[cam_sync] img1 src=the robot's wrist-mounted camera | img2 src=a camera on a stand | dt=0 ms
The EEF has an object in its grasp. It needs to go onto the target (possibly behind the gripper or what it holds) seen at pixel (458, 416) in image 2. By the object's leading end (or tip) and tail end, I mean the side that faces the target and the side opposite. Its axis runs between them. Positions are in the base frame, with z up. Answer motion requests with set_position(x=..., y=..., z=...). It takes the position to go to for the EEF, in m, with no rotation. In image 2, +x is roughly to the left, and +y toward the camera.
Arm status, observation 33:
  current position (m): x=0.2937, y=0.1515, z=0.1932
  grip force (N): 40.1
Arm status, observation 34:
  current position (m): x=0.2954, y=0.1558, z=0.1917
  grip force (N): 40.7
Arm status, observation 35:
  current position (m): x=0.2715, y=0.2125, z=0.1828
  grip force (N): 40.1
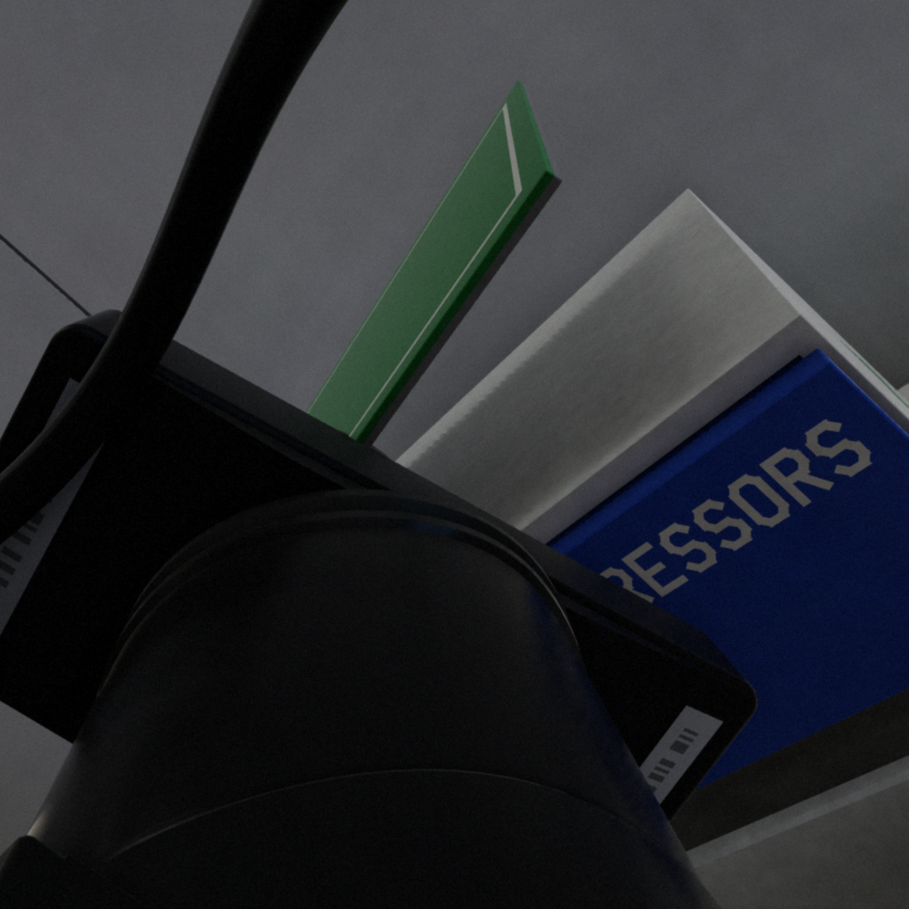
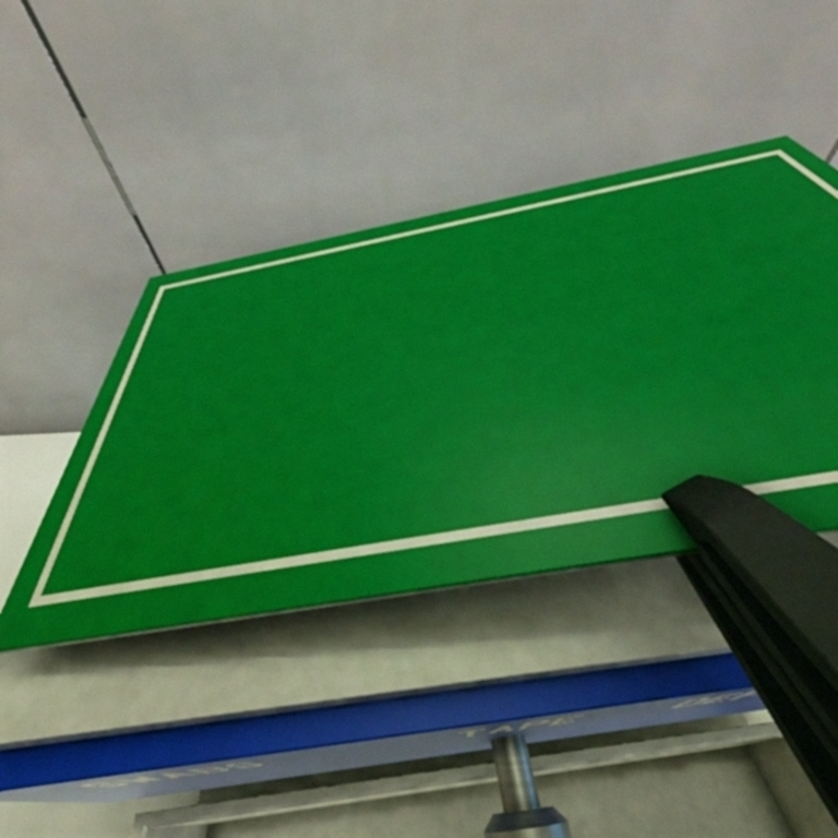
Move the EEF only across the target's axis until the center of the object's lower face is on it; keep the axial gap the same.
set_position(x=0.2766, y=0.2027, z=0.1828)
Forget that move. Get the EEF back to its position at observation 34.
set_position(x=0.2954, y=0.1558, z=0.1917)
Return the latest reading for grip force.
40.1 N
